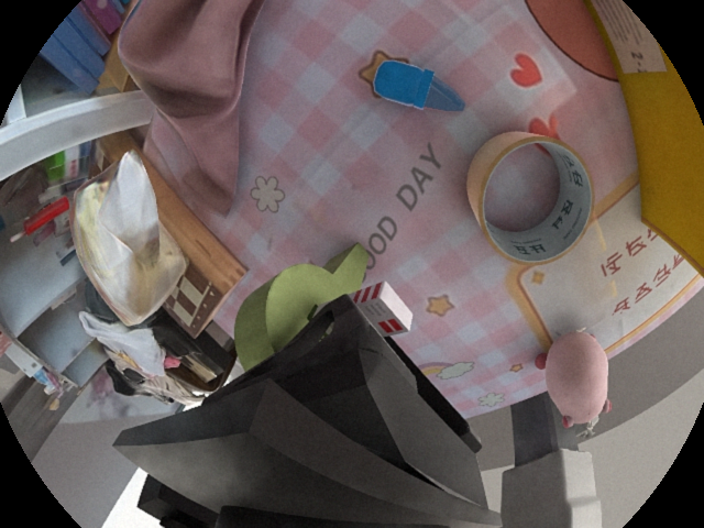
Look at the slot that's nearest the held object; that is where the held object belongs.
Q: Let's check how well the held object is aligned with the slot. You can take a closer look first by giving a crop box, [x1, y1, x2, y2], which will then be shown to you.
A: [270, 220, 430, 380]
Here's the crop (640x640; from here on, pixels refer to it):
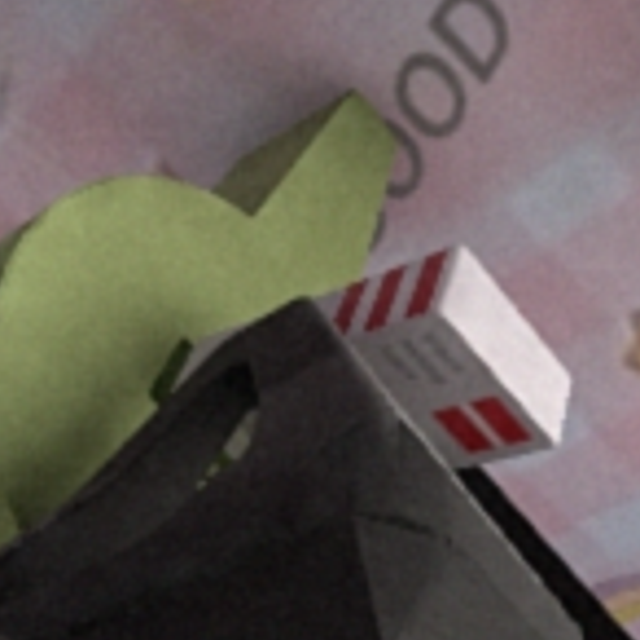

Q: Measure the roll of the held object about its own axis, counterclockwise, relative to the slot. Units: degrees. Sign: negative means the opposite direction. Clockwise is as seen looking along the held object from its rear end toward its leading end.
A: 5

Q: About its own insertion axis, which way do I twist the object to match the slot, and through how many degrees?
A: Clockwise, through 5 degrees.
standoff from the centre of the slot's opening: 2.8 mm

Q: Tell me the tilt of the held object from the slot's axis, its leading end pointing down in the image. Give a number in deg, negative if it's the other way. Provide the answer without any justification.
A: -5

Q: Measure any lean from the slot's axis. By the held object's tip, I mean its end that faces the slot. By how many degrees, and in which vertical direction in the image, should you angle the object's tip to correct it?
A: 5° down
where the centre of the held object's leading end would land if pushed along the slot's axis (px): x=226, y=429
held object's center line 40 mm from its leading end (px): x=471, y=360
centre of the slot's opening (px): x=228, y=429

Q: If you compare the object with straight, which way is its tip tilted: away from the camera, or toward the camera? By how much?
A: Away from the camera, 6 degrees

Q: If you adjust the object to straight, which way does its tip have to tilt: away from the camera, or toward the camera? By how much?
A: Toward the camera, 6 degrees

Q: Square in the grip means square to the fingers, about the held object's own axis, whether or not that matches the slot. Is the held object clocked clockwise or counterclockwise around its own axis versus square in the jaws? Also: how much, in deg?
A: counterclockwise, 5°
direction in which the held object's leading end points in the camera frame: [-0.73, 0.33, 0.60]
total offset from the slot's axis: 0.4 mm
